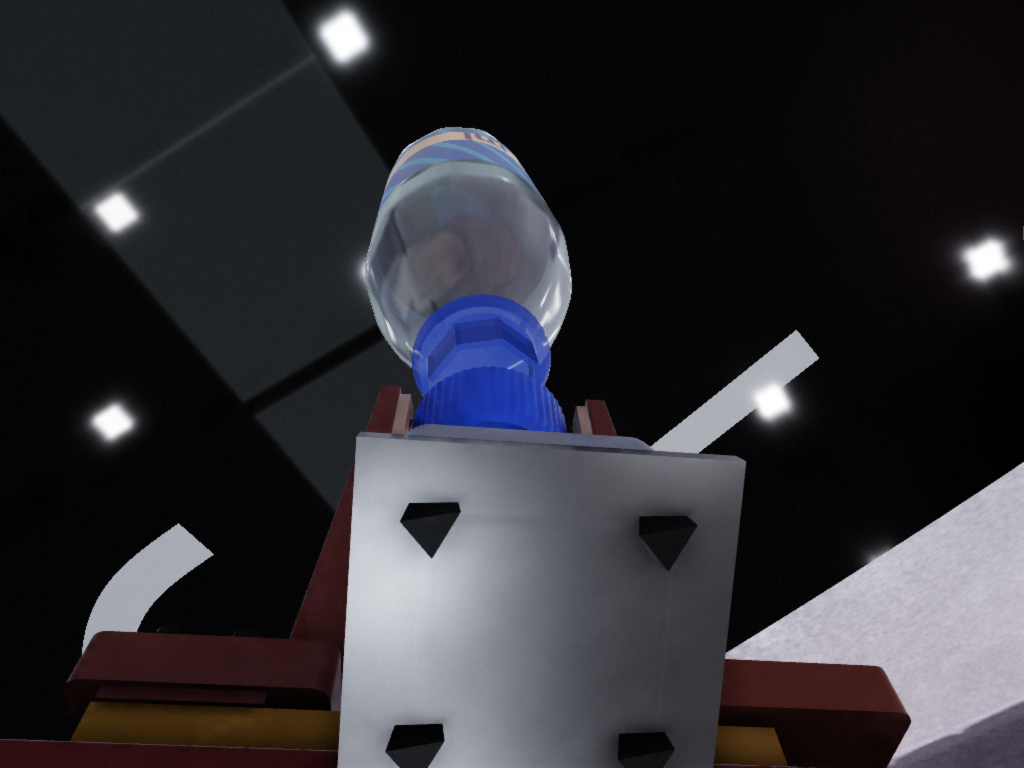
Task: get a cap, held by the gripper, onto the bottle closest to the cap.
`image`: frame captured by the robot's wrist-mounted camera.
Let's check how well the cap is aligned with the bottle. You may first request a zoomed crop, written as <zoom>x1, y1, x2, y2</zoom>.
<zoom>340, 280, 590, 530</zoom>
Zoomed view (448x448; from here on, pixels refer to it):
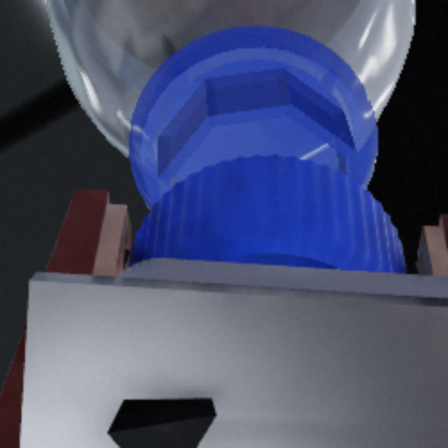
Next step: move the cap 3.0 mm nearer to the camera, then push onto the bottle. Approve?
Not yet. Swing the cap's tail end 4° to the right and 6° nearer to the camera, pivoting on its leading end. Then make that move, and slide it straight on.
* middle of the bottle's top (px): (262, 201)
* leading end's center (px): (267, 272)
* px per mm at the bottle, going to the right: 8.5
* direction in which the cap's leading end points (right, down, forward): [-0.03, -0.52, 0.85]
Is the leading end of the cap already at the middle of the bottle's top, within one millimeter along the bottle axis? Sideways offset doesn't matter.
no
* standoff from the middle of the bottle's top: 12.0 mm
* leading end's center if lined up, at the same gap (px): (269, 248)
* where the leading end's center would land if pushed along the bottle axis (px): (260, 224)
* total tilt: 7°
